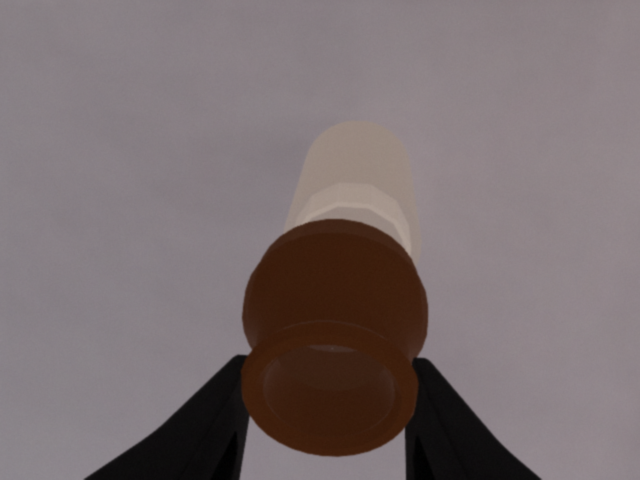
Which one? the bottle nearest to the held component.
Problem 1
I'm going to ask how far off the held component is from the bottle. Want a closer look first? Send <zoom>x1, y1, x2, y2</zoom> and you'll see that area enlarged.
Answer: <zoom>180, 40, 520, 380</zoom>
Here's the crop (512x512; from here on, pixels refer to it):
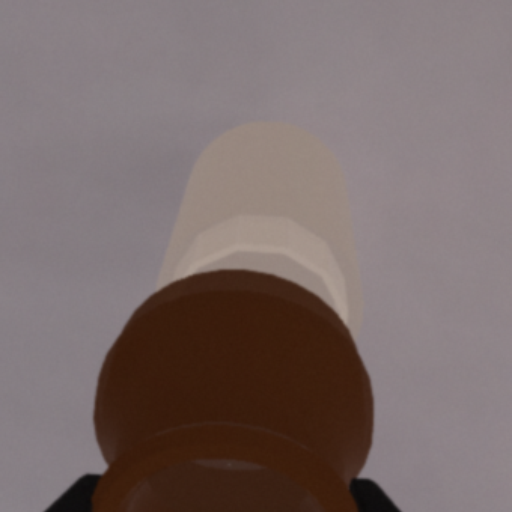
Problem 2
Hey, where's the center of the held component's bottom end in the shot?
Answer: [236, 377]
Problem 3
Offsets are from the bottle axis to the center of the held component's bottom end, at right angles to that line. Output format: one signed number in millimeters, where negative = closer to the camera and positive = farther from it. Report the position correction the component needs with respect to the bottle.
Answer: 6.8
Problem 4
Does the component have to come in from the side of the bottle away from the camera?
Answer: No
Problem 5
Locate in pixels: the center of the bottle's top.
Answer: [256, 325]
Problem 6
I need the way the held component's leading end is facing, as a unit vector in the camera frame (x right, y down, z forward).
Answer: [0.08, -0.51, 0.86]
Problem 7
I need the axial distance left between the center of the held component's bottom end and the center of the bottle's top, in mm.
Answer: 27.6 mm
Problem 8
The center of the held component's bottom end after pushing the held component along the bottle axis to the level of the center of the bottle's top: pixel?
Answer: [245, 292]
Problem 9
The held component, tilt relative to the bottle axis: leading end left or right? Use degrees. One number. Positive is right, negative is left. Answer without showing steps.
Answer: -1
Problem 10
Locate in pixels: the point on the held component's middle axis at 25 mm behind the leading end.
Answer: [226, 490]
